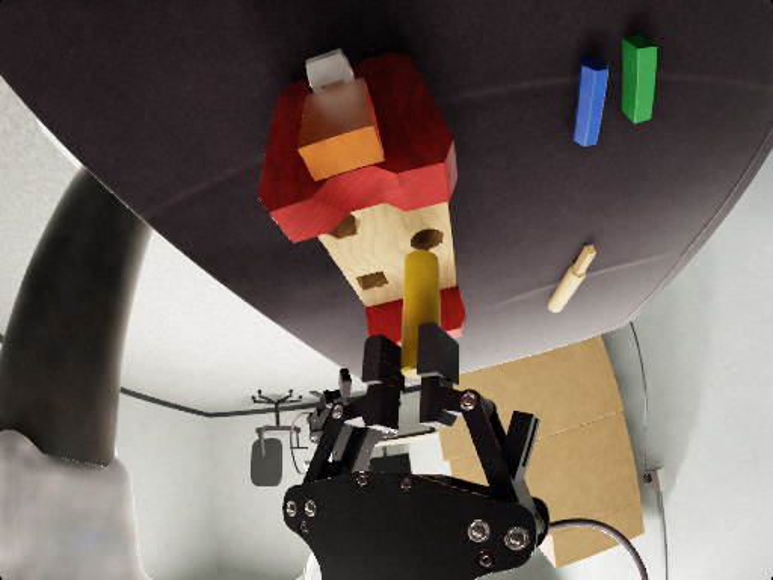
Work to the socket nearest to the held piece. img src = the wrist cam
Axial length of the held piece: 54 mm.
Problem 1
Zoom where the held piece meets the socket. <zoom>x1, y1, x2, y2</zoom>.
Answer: <zoom>330, 200, 490, 360</zoom>
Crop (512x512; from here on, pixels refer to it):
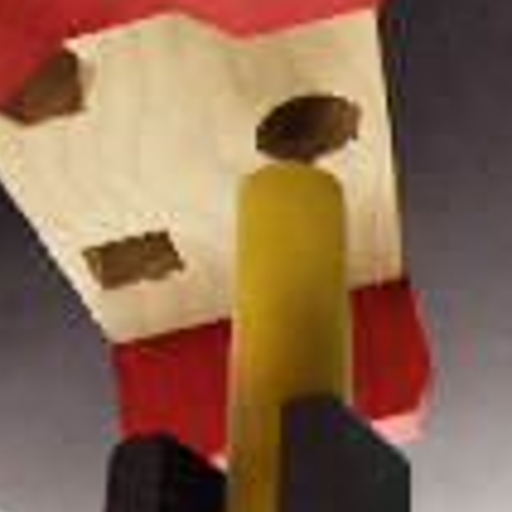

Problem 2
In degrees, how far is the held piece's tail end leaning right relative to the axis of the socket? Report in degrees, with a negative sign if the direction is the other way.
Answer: -10

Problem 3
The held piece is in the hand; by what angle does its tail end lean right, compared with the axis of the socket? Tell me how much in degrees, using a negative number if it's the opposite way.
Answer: -10

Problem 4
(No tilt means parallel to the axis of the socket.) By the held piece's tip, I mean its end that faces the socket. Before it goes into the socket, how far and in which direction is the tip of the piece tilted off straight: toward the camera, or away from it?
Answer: 5° away from the camera

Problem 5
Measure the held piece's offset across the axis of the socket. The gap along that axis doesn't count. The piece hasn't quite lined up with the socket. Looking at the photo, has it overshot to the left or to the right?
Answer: It has overshot to the left.
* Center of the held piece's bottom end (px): [290, 190]
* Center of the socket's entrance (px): [309, 129]
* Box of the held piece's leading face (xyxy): [236, 156, 345, 221]
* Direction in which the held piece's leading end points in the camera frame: [0.05, -0.86, 0.52]
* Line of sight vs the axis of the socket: 54°
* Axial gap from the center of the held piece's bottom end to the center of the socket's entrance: 10.2 mm
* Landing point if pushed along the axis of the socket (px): [277, 134]
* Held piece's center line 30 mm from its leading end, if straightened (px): [334, 380]
